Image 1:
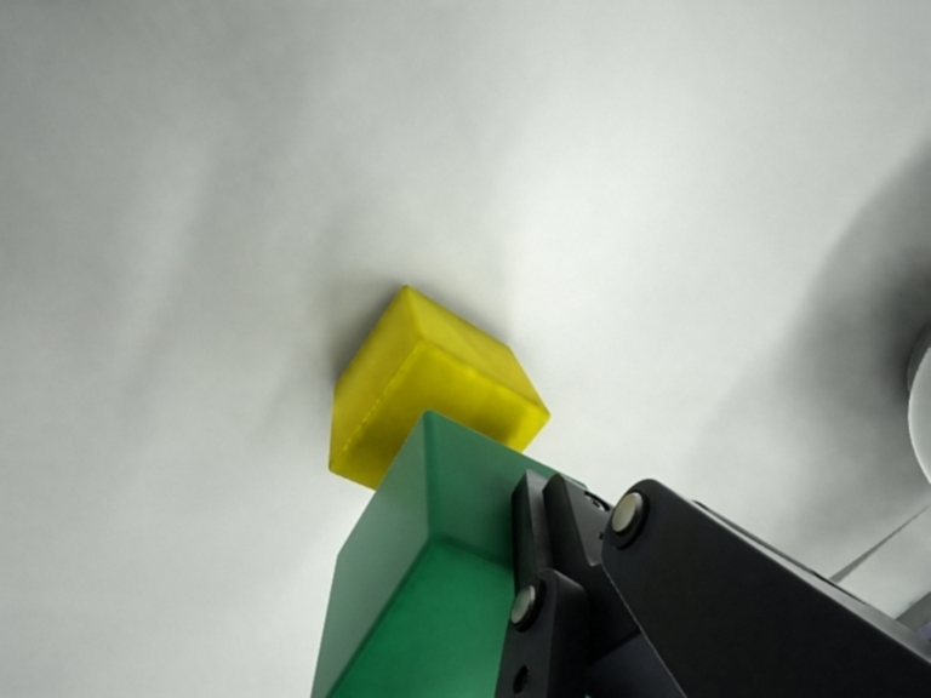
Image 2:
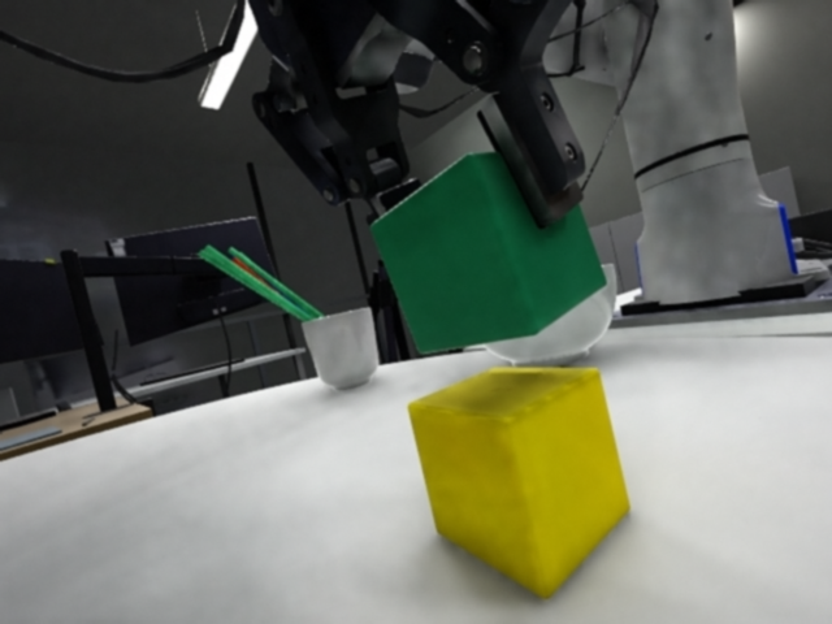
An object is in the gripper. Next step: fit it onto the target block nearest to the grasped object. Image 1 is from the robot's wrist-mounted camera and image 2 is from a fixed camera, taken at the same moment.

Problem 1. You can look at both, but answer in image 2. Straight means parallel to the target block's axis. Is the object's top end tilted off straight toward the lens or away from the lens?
Toward the lens, 4 degrees.
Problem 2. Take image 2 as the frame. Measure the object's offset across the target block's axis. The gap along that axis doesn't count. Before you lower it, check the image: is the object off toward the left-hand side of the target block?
No
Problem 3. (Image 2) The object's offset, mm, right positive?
9.5 mm
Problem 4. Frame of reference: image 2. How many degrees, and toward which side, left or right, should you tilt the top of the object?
7 degrees, right
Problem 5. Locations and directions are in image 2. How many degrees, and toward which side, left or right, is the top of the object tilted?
7 degrees, left
